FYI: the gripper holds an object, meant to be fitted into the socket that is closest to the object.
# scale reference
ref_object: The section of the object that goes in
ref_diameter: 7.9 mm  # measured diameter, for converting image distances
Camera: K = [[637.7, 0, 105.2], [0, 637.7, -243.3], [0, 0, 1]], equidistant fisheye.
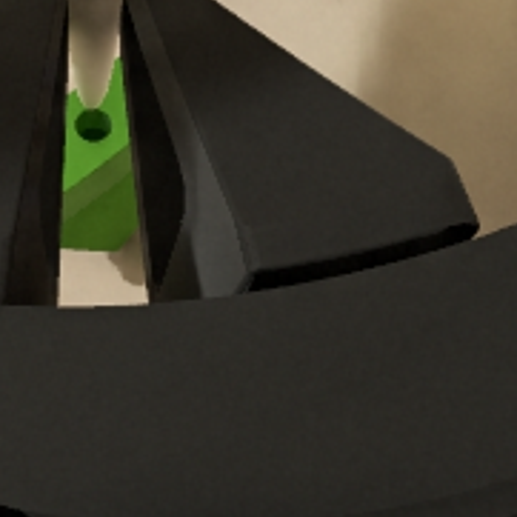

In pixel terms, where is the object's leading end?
x=91, y=101
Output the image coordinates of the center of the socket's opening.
x=93, y=125
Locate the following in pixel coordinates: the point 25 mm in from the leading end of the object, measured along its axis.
x=92, y=63
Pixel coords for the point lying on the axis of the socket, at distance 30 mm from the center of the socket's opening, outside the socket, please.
x=92, y=81
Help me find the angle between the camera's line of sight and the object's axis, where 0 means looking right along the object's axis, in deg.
19
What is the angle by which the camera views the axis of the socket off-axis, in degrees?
20
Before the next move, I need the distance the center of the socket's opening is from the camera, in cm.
17.3 cm
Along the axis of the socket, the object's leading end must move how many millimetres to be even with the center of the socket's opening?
13.0 mm
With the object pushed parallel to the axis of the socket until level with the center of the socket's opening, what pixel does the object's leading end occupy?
x=91, y=118
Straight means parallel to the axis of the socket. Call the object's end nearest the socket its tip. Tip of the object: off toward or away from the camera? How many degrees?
Away, 3°
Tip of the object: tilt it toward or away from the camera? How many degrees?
Toward, 3°
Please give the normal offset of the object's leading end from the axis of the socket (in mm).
1.9
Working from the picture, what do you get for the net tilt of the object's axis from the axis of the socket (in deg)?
3
